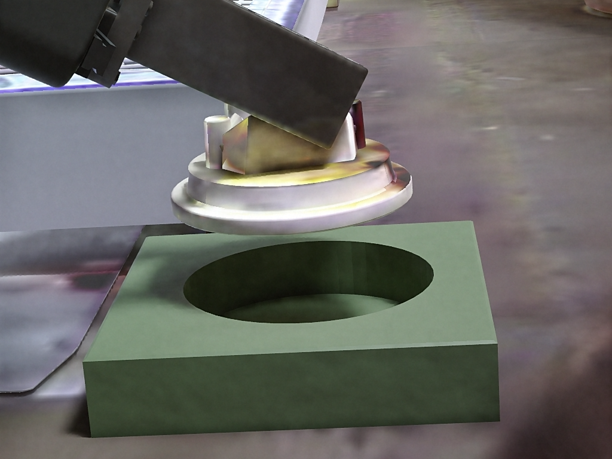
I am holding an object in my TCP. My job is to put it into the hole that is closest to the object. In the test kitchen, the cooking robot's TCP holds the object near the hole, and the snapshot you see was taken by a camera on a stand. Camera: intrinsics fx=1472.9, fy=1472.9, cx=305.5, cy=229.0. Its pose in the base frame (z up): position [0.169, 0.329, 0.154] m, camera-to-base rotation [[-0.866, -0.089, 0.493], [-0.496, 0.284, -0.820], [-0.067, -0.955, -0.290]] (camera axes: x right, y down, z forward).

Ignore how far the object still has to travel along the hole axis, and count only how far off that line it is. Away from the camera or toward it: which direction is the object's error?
Away from the camera.

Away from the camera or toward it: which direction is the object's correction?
Toward the camera.

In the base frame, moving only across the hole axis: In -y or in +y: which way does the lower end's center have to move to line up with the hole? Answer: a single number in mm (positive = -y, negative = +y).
-1.0

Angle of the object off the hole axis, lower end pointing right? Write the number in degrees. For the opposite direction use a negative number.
0.3

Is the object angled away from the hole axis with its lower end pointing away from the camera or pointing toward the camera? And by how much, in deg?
0.3° away

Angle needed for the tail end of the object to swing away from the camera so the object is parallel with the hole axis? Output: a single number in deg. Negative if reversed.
0.3

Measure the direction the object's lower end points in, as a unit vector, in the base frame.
[0.00, -0.01, -1.00]

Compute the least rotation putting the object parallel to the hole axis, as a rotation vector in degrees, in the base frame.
[0, 0, 0]

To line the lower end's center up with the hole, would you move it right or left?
Right

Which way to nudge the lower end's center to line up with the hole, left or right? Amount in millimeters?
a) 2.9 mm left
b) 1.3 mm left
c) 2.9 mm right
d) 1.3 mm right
c

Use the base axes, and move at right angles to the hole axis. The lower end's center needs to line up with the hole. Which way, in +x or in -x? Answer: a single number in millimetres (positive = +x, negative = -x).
-4.0
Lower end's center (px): (292, 200)
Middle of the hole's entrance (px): (308, 278)
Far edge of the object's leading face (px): (290, 169)
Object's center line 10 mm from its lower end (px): (289, 165)
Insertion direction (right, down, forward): [0.07, 0.95, 0.29]
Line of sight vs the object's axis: 74.0°
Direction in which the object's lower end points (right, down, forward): [0.07, 0.95, 0.29]
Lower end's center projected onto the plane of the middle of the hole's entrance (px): (297, 276)
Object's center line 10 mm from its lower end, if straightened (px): (289, 165)
